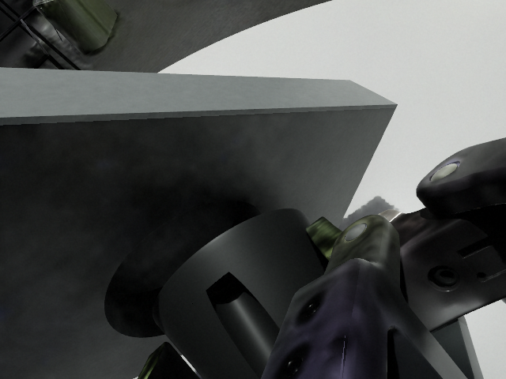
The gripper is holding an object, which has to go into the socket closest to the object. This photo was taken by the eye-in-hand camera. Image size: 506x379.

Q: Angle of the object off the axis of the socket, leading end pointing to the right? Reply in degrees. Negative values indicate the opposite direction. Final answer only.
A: 4
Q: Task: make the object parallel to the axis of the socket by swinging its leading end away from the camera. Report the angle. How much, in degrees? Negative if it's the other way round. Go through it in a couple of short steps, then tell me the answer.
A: If it were straight, the object would be seen about 61° from end-on
It's seen about 70° from end-on
Its back end leans 70 - 61 = 9° further from the camera, so its leading end points nearer to the camera
Answer: 9
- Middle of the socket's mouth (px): (196, 273)
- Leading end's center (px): (237, 271)
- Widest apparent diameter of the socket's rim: 188 px
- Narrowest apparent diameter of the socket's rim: 100 px
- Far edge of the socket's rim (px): (222, 304)
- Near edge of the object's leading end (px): (216, 237)
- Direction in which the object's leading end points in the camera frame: [-0.55, -0.68, 0.49]
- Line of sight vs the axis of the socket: 57 deg
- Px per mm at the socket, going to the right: 2.9
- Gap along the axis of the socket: 9.6 mm
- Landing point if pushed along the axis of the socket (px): (222, 253)
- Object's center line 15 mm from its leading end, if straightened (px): (262, 303)
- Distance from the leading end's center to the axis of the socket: 11.7 mm
